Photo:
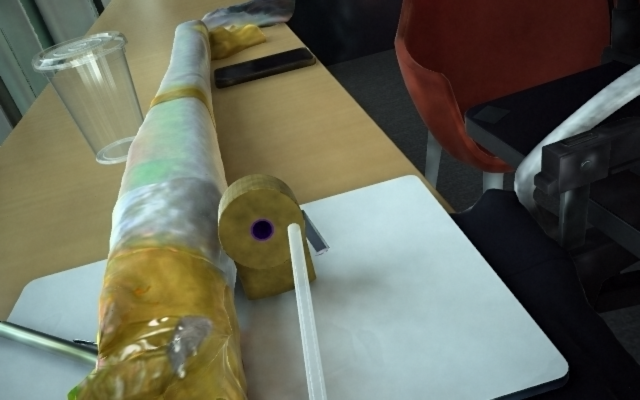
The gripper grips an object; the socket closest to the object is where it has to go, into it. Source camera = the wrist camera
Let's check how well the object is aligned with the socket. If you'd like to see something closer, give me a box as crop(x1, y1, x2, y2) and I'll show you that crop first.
crop(240, 180, 360, 300)
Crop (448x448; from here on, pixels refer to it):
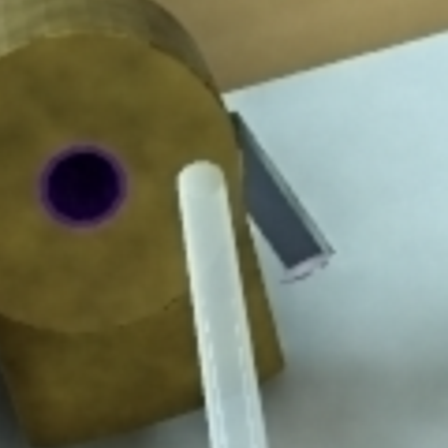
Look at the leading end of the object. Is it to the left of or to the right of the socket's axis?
Right
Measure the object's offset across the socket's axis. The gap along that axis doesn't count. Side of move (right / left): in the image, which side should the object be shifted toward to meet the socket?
Left
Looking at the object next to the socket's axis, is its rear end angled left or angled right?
Left
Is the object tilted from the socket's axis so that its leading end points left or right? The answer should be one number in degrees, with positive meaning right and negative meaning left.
6
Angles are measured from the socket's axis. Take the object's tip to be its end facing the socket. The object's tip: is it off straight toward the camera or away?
Toward, by 17°.
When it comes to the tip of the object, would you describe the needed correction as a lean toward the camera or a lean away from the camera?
Away
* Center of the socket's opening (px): (83, 186)
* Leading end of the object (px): (201, 179)
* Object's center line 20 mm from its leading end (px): (216, 287)
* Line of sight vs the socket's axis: 22°
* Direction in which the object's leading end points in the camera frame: [-0.13, -0.59, 0.79]
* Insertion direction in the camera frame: [-0.18, -0.31, 0.93]
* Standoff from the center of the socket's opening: 11 mm
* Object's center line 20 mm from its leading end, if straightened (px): (223, 241)
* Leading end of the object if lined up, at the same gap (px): (89, 218)
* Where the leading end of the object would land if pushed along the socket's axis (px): (190, 149)
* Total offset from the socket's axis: 15 mm
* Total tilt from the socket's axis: 18°
